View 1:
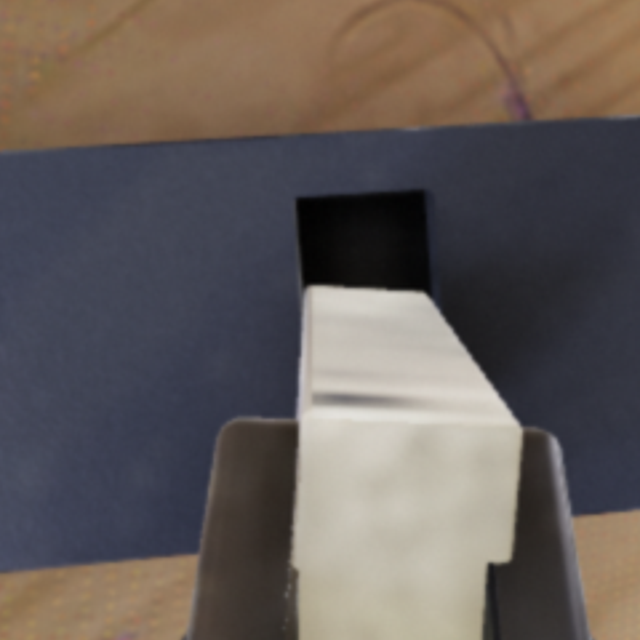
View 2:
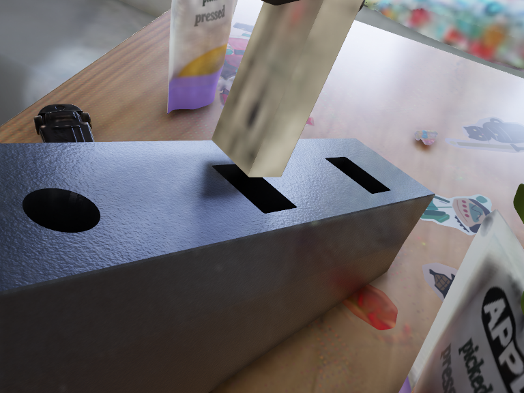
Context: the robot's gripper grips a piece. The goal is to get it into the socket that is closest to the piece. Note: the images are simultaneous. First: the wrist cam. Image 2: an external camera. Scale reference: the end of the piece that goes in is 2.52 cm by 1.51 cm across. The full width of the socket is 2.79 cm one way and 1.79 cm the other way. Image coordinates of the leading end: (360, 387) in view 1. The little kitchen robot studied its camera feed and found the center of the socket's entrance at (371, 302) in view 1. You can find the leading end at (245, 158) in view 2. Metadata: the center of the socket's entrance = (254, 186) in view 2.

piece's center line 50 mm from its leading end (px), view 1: (383, 503)
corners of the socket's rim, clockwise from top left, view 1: (292, 197), (433, 188), (447, 403), (308, 415)
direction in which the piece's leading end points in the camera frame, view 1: [-0.16, -0.12, 0.98]
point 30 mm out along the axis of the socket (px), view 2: (290, 108)
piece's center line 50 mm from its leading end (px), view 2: (302, 20)
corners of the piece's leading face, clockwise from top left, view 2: (210, 139), (242, 141), (281, 178), (248, 178)
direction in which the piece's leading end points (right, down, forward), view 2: [-0.36, 0.82, 0.43]
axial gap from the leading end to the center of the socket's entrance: 4.8 mm
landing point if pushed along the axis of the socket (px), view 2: (240, 170)
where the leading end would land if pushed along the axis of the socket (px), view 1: (359, 380)

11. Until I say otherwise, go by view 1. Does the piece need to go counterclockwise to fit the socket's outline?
Yes

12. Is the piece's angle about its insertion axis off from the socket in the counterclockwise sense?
No.

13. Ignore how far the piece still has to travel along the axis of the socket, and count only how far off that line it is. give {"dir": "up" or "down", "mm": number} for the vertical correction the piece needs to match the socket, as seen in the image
{"dir": "up", "mm": 10.1}

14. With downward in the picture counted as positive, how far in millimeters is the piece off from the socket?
+10.1 mm

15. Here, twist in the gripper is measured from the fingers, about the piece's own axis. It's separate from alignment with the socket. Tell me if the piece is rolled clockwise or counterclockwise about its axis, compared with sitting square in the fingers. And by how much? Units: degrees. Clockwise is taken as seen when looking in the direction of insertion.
clockwise, 1°

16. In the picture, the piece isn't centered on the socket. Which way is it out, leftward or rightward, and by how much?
Leftward, 1.7 mm

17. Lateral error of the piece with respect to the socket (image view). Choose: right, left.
Left

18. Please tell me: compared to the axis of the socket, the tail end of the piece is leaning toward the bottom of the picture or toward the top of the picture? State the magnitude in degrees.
down, 1°

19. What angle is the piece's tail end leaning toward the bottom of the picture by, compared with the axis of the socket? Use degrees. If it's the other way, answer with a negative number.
1

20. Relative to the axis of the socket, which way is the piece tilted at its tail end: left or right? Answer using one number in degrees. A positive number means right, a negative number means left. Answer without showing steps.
1

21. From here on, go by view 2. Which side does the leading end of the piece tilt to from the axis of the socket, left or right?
right
